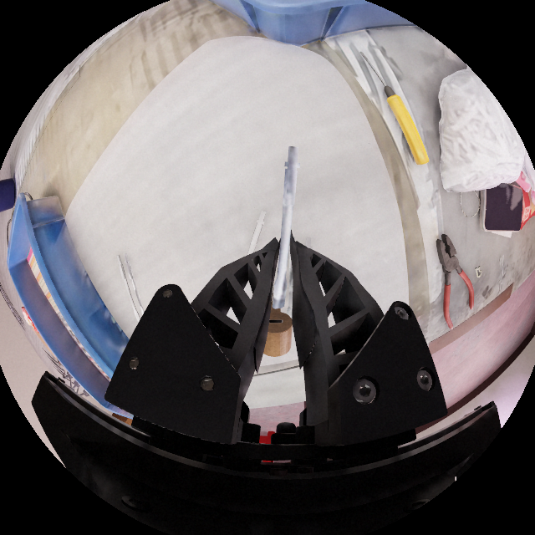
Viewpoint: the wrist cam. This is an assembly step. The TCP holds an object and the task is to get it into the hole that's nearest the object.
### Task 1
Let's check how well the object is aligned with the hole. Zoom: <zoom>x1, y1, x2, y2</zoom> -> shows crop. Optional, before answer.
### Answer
<zoom>230, 250, 330, 350</zoom>
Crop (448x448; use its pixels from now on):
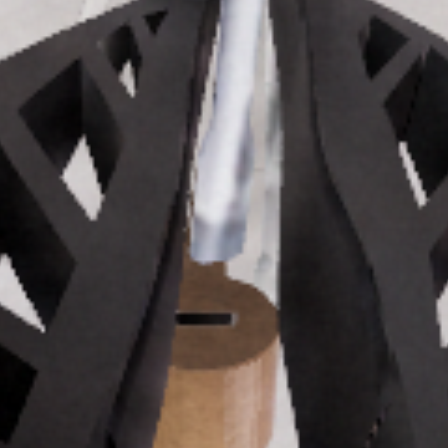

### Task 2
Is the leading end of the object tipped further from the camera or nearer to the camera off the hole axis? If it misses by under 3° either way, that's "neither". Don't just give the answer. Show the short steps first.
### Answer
Leading end at [215, 260]
30 mm back along its center line: [235, 77]
If it were straight, that would be at [216, 65]
The difference has a component of 10.4 px nearer to the camera
At about 2.94 px/mm, that's 10.4 / 2.94 = 3.5 mm
Its rear end leans asin(3.5 / 30) = 7° that way, so its leading end points further from the camera
=> further

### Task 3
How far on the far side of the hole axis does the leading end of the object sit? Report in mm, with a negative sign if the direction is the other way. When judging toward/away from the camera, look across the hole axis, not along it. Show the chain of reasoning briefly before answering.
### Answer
Leading end at [215, 260], hole at [200, 318]
Gap along the axis ≈ 13.1 mm
Pushed straight in, it lands at [215, 331]
Its miss has a component of 12.2 px nearer to the camera
Scale that way ≈ 4.01 px/mm
Offset = 12.2 / 4.01 = 3.0 mm
=> -3.0

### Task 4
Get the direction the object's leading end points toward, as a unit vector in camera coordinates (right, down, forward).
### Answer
[-0.05, 0.87, 0.49]

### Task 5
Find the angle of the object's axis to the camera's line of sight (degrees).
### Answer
49°

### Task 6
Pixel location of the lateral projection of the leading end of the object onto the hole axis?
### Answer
[200, 248]
